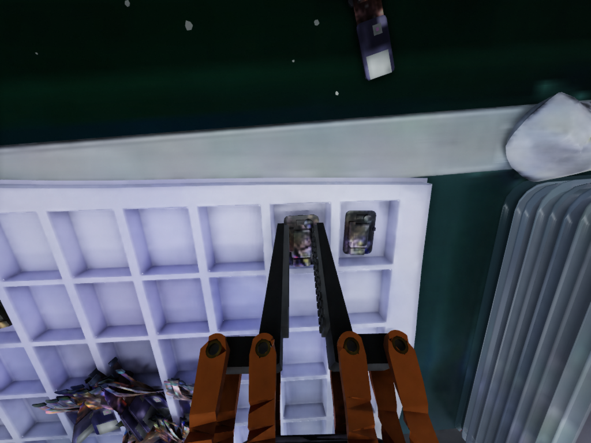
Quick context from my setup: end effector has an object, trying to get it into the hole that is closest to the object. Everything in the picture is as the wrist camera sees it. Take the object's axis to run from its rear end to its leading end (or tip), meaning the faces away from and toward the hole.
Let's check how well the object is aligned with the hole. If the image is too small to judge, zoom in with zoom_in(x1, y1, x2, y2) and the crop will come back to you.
zoom_in(240, 160, 360, 280)
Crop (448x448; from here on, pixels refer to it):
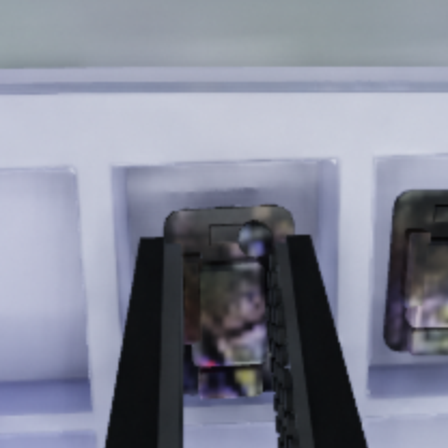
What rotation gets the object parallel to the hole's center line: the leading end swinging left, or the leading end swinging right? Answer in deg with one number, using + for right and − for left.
1
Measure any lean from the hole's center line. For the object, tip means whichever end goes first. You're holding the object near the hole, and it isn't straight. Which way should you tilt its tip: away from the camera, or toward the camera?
toward
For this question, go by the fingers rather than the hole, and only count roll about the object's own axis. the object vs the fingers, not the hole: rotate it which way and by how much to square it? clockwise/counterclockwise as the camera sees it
clockwise, 2°
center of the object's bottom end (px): [231, 301]
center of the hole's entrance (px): [228, 289]
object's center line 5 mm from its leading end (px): [233, 308]
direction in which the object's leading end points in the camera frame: [-0.04, -0.20, 0.98]
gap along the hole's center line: 7 mm
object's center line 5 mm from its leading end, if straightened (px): [233, 310]
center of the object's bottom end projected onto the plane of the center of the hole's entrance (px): [228, 289]
